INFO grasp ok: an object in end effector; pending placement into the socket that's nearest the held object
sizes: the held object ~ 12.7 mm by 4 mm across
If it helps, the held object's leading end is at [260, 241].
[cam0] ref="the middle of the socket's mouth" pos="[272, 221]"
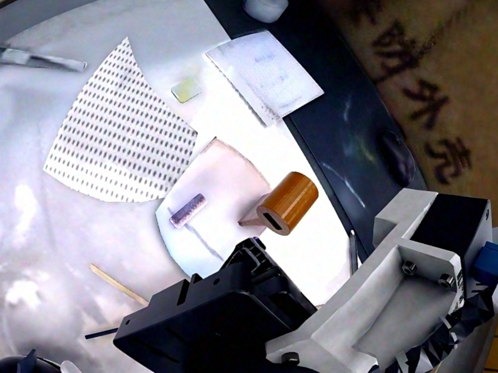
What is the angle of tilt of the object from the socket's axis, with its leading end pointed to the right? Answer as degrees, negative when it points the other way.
0

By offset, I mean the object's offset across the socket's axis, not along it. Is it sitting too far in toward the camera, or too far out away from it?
Too far in toward the camera

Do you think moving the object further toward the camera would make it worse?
Yes

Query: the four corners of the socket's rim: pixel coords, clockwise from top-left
[262, 213], [267, 212], [282, 229], [276, 230]

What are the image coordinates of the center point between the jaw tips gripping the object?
[251, 250]

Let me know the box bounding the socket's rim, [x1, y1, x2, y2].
[262, 212, 282, 230]

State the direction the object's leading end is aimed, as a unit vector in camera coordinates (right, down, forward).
[0.62, -0.62, 0.47]

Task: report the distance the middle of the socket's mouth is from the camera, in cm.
19.1 cm

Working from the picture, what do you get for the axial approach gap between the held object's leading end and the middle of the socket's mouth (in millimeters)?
18.7 mm

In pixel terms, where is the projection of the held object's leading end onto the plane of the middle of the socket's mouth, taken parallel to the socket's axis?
[276, 223]
